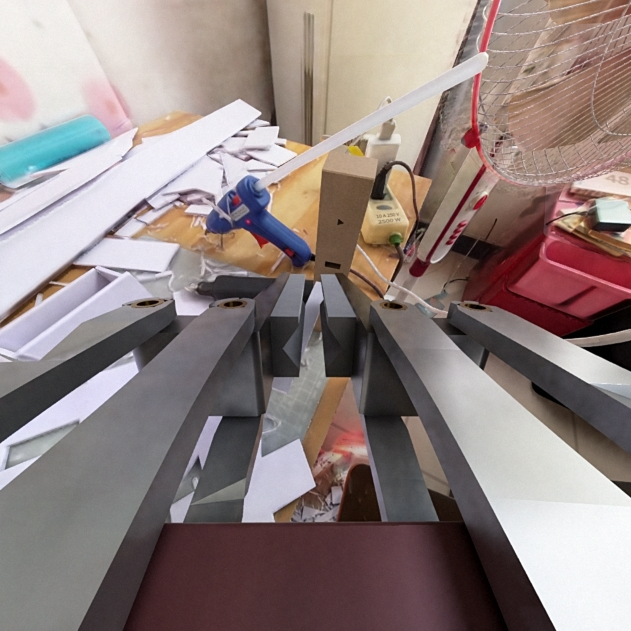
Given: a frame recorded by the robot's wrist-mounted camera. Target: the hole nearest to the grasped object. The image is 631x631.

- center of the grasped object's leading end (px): [322, 284]
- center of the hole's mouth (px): [332, 265]
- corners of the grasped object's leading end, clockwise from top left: [316, 281], [329, 284], [329, 287], [315, 284]
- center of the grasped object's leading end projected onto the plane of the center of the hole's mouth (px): [329, 260]
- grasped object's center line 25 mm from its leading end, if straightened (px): [313, 319]
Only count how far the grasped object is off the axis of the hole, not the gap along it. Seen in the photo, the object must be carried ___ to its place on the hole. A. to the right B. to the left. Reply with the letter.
A
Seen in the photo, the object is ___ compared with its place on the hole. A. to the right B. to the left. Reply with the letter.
B
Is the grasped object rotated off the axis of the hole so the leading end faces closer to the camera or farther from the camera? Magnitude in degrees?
4° farther
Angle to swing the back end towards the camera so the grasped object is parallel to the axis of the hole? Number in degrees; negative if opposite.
-4
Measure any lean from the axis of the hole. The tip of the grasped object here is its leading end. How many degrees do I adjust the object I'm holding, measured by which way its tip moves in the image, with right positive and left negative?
-6°
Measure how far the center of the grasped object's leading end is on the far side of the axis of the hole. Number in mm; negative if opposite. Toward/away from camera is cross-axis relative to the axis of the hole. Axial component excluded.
-4.0
